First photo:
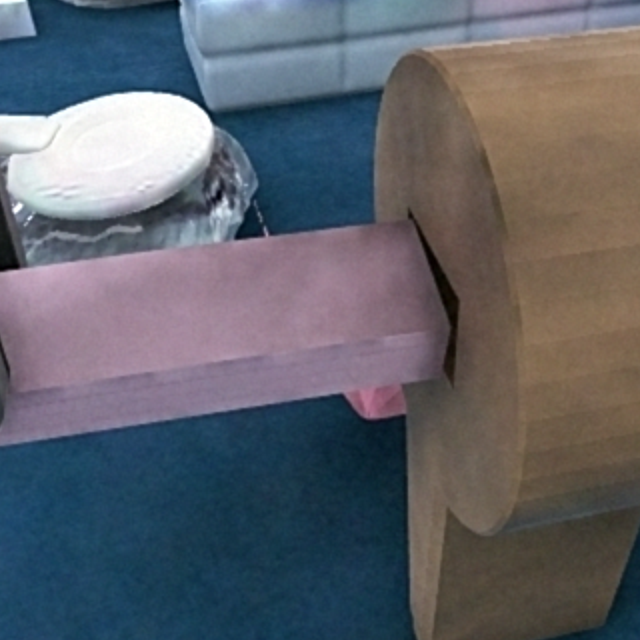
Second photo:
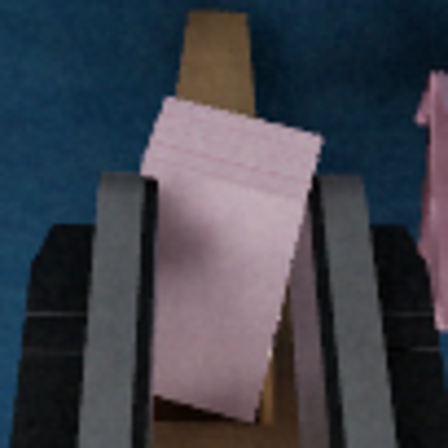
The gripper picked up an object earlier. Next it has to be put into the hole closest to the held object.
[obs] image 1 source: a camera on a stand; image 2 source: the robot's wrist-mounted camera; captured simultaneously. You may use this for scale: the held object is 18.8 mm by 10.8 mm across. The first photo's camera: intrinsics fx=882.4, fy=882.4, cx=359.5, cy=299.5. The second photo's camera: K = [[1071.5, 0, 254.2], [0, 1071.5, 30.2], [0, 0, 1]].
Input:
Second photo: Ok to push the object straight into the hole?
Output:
No. Turn the object 14° counterclockwise, as seen from its rear end. Then push it straight in.

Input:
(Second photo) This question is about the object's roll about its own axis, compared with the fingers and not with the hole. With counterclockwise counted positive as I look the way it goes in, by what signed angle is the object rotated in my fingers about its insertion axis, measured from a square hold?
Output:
-16°

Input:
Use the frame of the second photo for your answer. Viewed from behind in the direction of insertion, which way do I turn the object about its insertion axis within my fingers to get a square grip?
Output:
Anticlockwise
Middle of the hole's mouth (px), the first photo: (430,295)
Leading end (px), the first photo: (426,297)
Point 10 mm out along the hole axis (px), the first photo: (357,306)
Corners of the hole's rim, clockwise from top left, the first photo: (408,206), (459,300), (453,390), (406,290)
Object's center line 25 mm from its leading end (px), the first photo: (238,323)
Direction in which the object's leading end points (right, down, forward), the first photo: [0.98, -0.13, 0.17]
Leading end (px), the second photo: (207,376)
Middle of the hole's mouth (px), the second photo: (207,379)
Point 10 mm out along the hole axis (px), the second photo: (209,358)
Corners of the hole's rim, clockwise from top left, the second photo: (143,336), (272,339), (273,424), (138,421)
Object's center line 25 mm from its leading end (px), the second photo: (213,321)
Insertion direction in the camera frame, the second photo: [-0.06, 0.60, 0.80]
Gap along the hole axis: 0.5 mm
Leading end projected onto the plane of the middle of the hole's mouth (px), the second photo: (207,377)
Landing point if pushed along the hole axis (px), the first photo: (429,296)

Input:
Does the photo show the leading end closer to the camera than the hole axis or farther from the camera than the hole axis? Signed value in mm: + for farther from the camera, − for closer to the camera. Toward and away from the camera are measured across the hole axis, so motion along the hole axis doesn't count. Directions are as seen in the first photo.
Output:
+0.2
